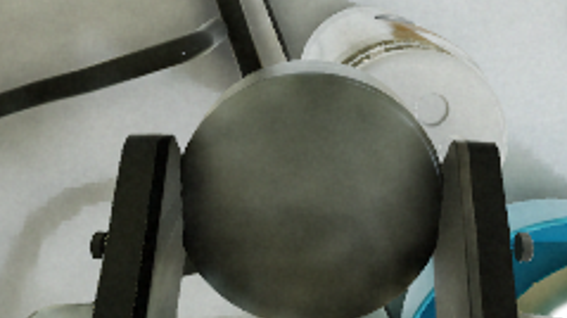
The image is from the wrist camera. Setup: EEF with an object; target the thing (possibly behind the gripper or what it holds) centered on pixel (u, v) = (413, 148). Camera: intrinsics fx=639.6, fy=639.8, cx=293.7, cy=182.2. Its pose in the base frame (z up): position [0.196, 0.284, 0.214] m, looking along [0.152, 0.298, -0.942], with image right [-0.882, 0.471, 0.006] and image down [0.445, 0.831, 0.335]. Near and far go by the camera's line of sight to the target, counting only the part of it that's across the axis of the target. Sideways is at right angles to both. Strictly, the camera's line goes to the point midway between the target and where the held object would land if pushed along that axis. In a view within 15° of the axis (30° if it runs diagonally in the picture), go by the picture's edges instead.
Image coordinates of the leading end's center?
(308, 182)

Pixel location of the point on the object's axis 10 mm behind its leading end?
(309, 202)

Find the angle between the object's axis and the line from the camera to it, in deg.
20 degrees

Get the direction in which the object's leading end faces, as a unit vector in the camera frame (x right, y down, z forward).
[0.01, -0.33, 0.94]

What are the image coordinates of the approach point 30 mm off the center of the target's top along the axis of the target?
(447, 203)

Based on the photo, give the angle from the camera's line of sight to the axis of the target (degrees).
20 degrees

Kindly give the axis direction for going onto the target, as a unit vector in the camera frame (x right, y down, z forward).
[-0.01, -0.33, 0.94]

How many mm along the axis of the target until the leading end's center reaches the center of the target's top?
12.7 mm

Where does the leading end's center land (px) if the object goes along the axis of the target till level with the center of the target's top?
(307, 161)

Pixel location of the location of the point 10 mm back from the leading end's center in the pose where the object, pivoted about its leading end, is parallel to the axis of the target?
(310, 202)

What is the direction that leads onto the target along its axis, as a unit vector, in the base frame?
[0.00, 0.00, -1.00]

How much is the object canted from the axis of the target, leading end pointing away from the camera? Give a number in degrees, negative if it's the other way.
0

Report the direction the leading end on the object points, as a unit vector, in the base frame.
[-0.02, 0.01, -1.00]

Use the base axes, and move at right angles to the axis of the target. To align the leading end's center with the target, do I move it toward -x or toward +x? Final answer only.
-x

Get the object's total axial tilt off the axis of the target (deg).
1 degree
